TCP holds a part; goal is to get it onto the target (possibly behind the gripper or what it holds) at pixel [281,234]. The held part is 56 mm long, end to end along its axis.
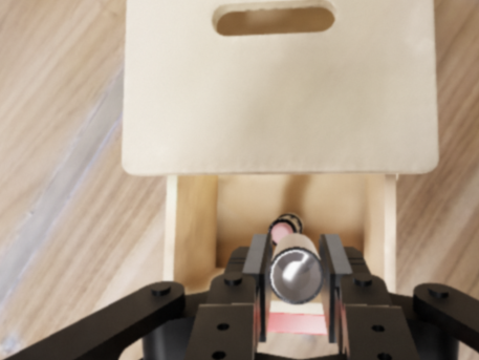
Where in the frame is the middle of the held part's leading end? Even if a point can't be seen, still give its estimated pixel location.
(295,254)
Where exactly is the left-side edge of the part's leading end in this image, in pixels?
(274,254)
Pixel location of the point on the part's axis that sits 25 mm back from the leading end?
(295,262)
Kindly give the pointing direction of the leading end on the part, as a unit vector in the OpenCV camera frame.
[0.05, 0.08, 1.00]
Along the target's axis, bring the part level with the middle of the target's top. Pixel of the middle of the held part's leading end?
(299,247)
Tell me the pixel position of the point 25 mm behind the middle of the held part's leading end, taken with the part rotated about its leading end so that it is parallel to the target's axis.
(291,261)
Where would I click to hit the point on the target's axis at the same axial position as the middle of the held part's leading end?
(274,238)
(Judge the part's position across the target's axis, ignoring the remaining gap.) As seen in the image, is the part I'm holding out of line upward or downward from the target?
downward
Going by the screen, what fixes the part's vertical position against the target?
Bring it higher
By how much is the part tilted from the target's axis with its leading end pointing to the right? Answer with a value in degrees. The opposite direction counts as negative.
-4
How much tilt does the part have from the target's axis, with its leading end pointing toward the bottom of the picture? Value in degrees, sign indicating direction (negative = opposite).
0
